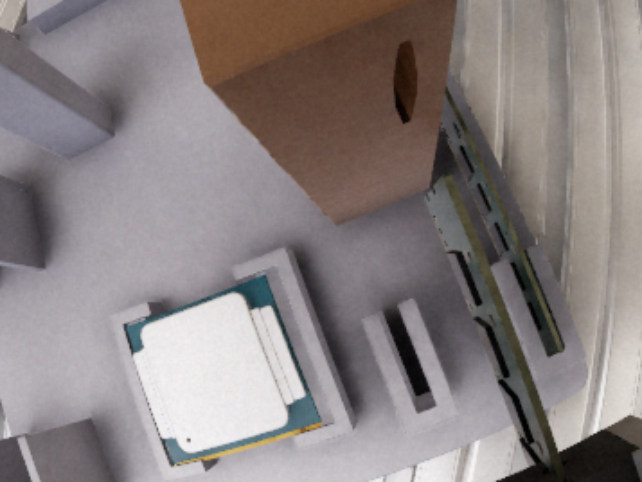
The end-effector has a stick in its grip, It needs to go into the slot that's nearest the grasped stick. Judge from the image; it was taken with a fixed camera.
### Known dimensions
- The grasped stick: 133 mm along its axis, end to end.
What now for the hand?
Tilt the stick's back end 7 degrees to the near side, pivoting on its leading end. Shift the stick 2.4 mm right and 2.2 mm to the near side. Then guide it straight in.
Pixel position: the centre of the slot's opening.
(405, 89)
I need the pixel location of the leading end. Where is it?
(434, 187)
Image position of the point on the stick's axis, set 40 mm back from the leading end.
(525, 416)
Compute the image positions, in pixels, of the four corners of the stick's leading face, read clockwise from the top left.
(441, 176), (450, 172), (429, 195), (423, 198)
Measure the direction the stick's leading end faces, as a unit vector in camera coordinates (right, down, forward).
[-0.37, -0.91, 0.19]
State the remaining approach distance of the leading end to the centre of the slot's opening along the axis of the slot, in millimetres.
15.9 mm
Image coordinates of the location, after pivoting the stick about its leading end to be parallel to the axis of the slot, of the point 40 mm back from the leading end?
(532, 425)
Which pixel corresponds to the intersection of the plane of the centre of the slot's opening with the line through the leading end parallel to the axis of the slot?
(394, 100)
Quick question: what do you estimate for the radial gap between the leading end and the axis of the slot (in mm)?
3.2 mm
